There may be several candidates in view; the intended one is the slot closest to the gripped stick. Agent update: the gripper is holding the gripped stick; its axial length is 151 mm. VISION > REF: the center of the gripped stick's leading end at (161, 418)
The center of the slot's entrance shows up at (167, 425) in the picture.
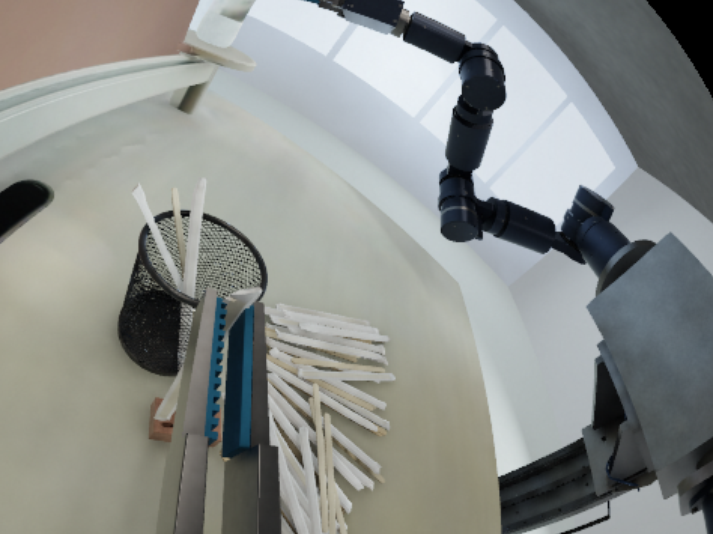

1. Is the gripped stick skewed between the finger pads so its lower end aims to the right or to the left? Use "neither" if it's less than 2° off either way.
neither

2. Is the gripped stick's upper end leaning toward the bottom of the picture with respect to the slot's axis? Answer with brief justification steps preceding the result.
Lower end at (161, 418)
50 mm back along its center line: (176, 394)
If it were straight, that would be at (184, 387)
The difference has a component of 8.6 px toward the bottom of the picture
At about 1.63 px/mm, that's 8.6 / 1.63 = 5.3 mm
Its upper end leans asin(5.3 / 50) = 6° that way, so its lower end points toward the top of the picture
=> yes

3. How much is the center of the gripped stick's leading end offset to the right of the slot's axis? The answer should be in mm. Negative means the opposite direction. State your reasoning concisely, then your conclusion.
Lower end at (161, 418), slot at (167, 425)
Gap along the axis ≈ 9.6 mm
Pushed straight in, it lands at (157, 423)
Its miss has a component of 10.1 px to the left
Scale that way ≈ 1.42 px/mm
Offset = 10.1 / 1.42 = 7.1 mm
=> -7.1

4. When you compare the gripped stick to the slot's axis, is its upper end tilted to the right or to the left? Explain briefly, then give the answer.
Lower end at (161, 418)
50 mm back along its center line: (176, 394)
If it were straight, that would be at (184, 387)
The difference has a component of 6.5 px to the left
At about 1.8 px/mm, that's 6.5 / 1.8 = 3.6 mm
Its upper end leans asin(3.6 / 50) = 4° that way, so its lower end points to the right
=> left
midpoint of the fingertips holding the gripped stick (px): (227, 311)
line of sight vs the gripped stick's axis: 18°
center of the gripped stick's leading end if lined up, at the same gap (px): (171, 420)
